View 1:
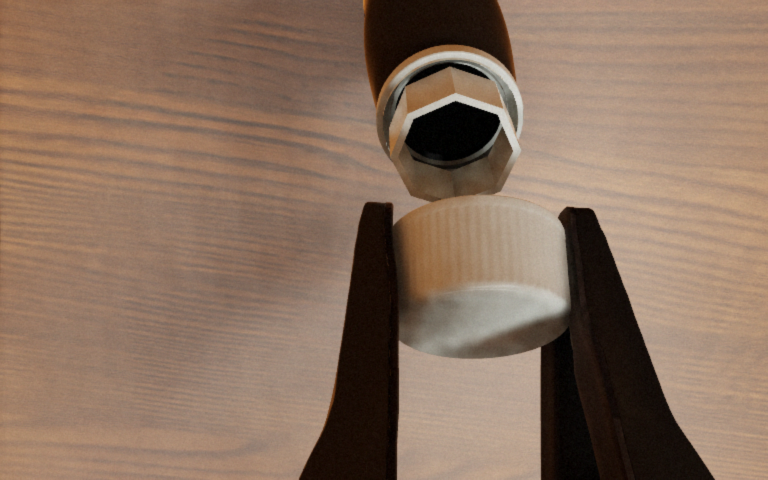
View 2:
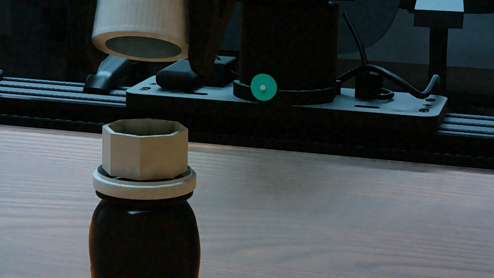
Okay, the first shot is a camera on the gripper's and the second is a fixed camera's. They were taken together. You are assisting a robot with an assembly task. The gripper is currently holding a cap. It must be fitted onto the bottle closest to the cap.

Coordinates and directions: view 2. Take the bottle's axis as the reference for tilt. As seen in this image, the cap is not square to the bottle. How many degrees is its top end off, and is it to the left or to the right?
5 degrees, to the right
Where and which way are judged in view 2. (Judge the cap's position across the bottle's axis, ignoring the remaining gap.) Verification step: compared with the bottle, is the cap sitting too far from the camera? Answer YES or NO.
YES
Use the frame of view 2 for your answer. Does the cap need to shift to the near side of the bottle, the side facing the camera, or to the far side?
near
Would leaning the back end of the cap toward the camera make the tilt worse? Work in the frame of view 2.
No
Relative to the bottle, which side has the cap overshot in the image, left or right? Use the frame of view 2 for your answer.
Left
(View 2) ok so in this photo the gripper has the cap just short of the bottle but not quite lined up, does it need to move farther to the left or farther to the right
farther to the right
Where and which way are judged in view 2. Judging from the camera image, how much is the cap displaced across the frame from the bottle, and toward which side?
0.7 mm toward the left
